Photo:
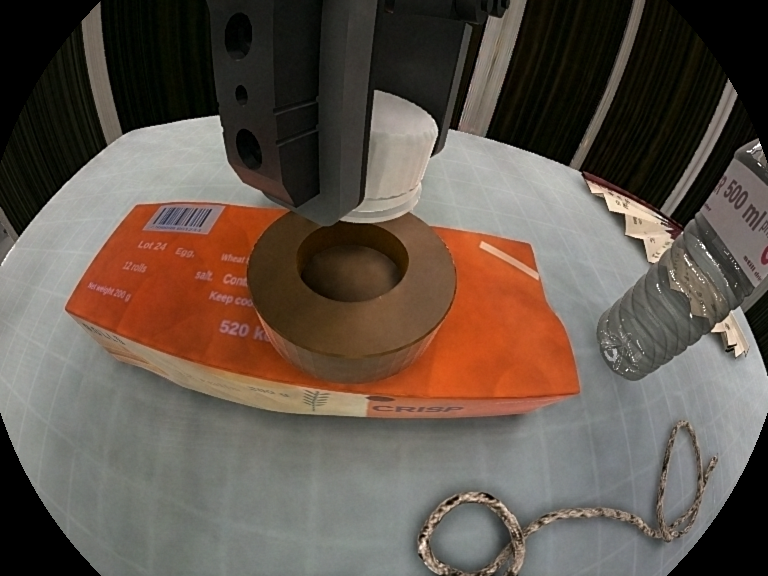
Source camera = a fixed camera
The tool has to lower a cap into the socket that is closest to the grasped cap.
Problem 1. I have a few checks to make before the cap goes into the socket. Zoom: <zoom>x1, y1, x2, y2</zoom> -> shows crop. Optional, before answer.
<zoom>100, 30, 470, 400</zoom>
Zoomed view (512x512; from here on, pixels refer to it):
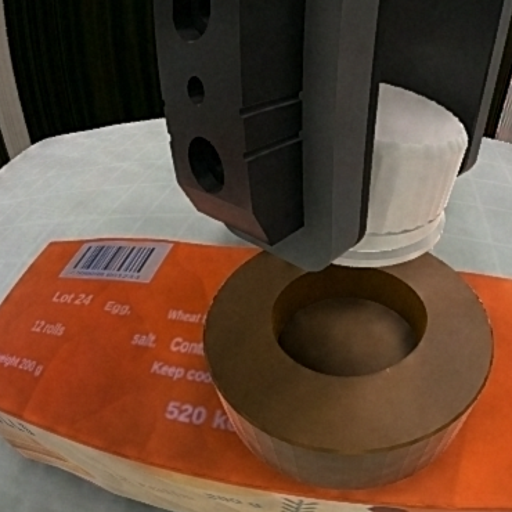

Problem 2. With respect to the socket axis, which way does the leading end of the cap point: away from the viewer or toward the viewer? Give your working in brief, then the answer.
If it were straight, the cap would be seen about 60° from end-on
It's seen about 56° from end-on
Its back end leans 60 - 56 = 4° toward the viewer, so its leading end points away from the viewer
So: away

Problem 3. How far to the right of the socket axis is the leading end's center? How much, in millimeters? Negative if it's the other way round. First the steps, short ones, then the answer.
Leading end at x=355, y=206, socket at x=350, y=313
Gap along the axis ≈ 26.3 mm
Pushed straight in, it lands at x=347, y=312
Its miss has a component of 2.7 px to the left
Scale that way ≈ 4.62 px/mm
Offset = 2.7 / 4.62 = 0.6 mm
So: -0.6

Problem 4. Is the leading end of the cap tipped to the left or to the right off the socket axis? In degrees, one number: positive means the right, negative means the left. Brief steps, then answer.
Leading end at x=355, y=206
10 mm back along its center line: x=368, y=156
If it were straight, that would be at x=360, y=153
The difference has a component of 7.6 px to the right
At about 6.44 px/mm, that's 7.6 / 6.44 = 1.2 mm
Its back end leans asin(1.2 / 10) = 7° that way, so its leading end points to the left
So: -7
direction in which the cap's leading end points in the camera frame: [-0.25, 0.54, 0.80]
